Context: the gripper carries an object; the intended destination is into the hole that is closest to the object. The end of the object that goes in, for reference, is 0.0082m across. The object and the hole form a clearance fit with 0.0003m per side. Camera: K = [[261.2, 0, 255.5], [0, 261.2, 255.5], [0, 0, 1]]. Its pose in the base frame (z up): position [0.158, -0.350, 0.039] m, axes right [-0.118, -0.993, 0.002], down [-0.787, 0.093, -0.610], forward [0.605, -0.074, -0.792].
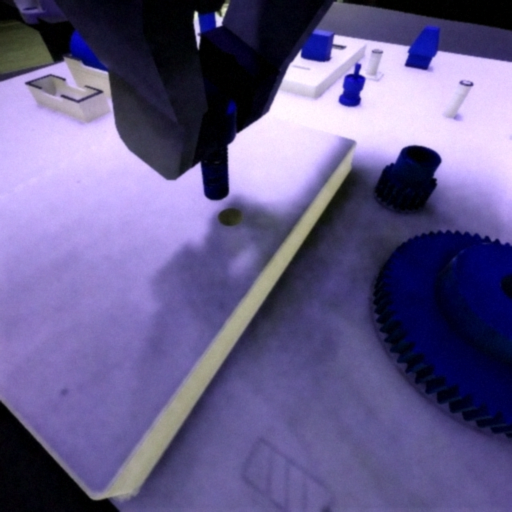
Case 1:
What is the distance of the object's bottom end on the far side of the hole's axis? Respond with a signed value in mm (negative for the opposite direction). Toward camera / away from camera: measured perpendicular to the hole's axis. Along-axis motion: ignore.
2.4
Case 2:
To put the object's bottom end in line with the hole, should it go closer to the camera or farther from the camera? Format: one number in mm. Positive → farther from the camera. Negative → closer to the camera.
-2.4
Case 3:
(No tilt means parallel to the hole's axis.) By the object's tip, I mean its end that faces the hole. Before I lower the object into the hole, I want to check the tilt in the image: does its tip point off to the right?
No
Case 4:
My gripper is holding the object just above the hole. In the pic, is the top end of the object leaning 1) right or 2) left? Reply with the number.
1
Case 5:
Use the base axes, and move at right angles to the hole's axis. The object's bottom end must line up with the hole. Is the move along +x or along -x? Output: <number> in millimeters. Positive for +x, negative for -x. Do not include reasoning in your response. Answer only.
-2.2
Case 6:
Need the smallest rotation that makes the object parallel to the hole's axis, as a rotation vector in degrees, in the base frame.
[-3, 2, 0]
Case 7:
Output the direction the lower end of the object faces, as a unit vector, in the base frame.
[0.03, 0.06, -1.00]
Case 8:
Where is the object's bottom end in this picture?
(216, 193)
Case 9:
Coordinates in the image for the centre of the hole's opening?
(230, 216)
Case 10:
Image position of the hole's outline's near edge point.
(231, 225)
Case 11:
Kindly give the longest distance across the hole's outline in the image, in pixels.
25
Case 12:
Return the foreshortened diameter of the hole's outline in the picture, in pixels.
17
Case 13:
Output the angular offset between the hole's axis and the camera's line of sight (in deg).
46
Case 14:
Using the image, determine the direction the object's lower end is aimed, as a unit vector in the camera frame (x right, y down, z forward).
[-0.06, 0.59, 0.81]
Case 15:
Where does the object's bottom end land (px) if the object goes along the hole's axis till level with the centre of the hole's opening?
(219, 213)
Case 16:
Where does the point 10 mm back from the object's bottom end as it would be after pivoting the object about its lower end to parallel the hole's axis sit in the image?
(212, 166)
